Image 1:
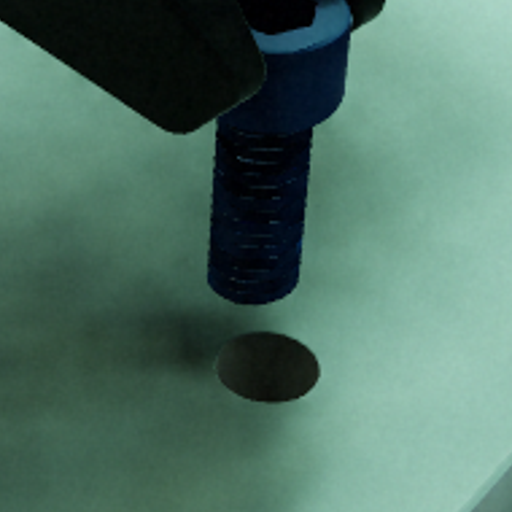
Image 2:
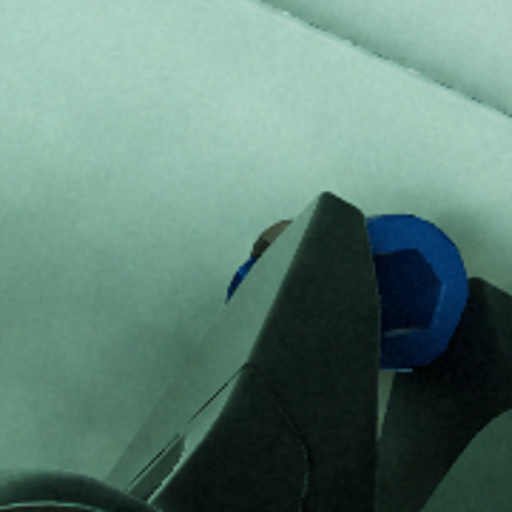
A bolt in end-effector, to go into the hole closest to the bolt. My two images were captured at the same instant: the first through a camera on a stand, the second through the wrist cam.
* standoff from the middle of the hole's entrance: 5.1 mm
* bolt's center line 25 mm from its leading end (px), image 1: (271, 43)
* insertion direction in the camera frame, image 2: [-0.50, 0.19, 0.84]
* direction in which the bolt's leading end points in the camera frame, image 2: [-0.52, 0.16, 0.84]
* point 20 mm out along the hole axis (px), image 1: (291, 183)
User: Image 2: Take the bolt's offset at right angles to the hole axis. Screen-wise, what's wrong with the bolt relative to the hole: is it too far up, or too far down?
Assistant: It's too far down on the screen.
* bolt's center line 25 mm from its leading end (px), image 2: (384, 292)
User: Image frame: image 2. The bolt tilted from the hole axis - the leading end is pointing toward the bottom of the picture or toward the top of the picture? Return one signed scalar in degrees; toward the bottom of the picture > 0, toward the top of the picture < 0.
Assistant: -2
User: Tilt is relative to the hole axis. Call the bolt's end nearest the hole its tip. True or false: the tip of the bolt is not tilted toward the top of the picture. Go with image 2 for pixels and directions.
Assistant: False
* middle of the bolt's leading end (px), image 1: (253, 278)
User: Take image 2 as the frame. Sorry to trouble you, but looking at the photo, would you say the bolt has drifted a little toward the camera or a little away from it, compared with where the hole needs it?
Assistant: toward
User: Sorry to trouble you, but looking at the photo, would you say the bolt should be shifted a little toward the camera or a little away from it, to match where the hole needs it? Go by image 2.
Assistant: away
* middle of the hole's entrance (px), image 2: (294, 267)
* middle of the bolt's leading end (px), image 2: (265, 298)
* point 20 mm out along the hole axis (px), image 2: (382, 253)
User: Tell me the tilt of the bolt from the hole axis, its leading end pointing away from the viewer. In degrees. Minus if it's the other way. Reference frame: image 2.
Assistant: -1
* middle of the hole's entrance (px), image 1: (267, 366)
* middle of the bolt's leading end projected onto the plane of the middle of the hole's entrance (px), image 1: (247, 322)
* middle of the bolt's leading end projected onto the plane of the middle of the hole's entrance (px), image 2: (245, 300)
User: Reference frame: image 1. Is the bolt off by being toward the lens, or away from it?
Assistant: Away from the lens, 5.5 mm.
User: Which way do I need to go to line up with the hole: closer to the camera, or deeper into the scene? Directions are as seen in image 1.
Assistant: Closer to the camera.
